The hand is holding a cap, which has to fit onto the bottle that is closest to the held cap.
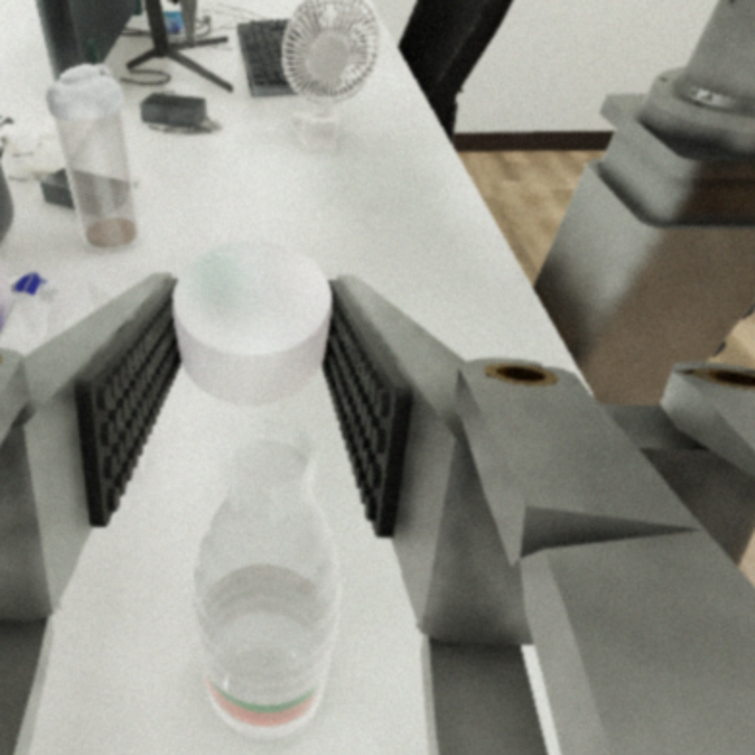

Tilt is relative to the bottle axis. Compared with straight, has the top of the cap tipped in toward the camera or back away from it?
It has tipped 11 degrees in toward the camera.
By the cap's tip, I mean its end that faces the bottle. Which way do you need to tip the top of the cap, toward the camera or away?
away
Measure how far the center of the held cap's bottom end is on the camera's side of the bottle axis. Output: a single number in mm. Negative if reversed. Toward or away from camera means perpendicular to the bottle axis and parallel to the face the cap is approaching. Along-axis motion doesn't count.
0
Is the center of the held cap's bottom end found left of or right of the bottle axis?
Left
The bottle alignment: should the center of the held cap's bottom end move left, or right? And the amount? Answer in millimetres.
Right, 5 mm
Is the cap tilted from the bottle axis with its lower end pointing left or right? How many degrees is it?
0°
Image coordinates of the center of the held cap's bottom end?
[251, 350]
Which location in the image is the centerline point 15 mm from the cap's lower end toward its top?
[251, 305]
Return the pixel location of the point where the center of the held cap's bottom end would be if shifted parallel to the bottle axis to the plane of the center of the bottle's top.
[251, 450]
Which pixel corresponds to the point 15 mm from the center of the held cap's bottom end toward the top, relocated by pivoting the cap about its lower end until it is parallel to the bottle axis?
[251, 296]
